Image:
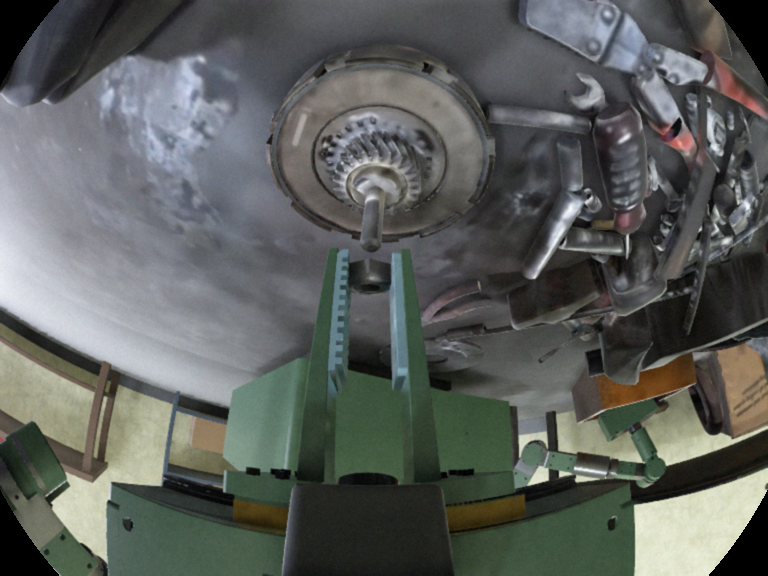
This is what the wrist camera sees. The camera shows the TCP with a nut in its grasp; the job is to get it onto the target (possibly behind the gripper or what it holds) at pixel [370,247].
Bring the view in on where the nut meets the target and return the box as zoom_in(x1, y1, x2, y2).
zoom_in(310, 210, 410, 310)
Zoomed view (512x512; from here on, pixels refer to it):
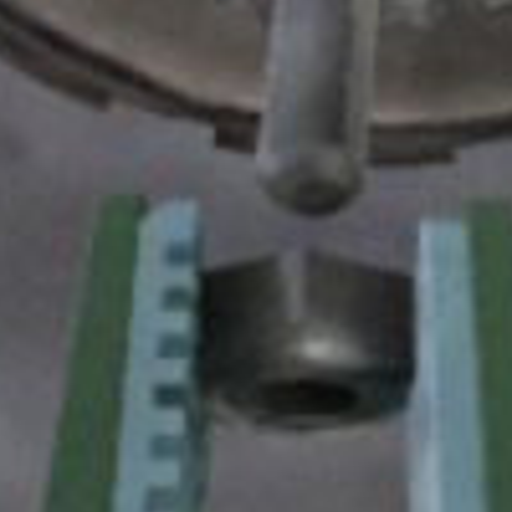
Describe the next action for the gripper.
Tilt the nut's rear end 4.3° left and 11.0° to the near side, pivoting on its leading end. Shift the nut 0.5 mm left and 0.5 mm to the far side. Then guide it straight on.
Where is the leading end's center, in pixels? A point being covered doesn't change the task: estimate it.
(303, 301)
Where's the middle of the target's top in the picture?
(307, 192)
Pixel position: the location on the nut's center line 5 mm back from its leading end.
(302, 361)
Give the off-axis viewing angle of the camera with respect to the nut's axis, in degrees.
66.8
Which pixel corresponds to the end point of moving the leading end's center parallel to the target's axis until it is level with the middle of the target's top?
(314, 189)
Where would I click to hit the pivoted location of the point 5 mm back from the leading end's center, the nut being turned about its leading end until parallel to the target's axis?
(298, 355)
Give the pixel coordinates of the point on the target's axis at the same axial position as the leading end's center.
(296, 304)
